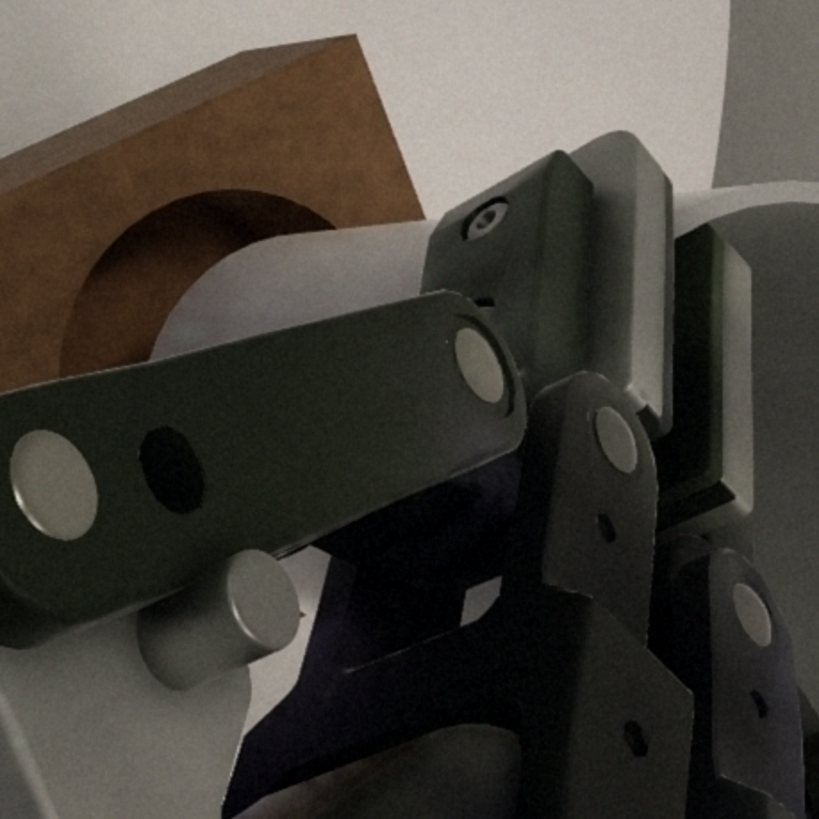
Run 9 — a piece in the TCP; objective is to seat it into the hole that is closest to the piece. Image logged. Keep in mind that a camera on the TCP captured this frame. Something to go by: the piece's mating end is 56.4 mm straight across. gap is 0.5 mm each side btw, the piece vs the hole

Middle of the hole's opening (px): (234, 372)
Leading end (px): (305, 407)
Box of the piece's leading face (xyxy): [141, 233, 457, 579]
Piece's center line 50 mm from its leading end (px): (472, 446)
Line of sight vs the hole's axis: 24 deg
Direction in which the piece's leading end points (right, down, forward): [-0.46, -0.09, 0.89]
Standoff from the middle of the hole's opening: 20.2 mm
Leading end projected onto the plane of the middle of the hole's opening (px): (251, 395)

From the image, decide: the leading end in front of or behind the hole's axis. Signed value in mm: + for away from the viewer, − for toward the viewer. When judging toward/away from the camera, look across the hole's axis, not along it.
3.6
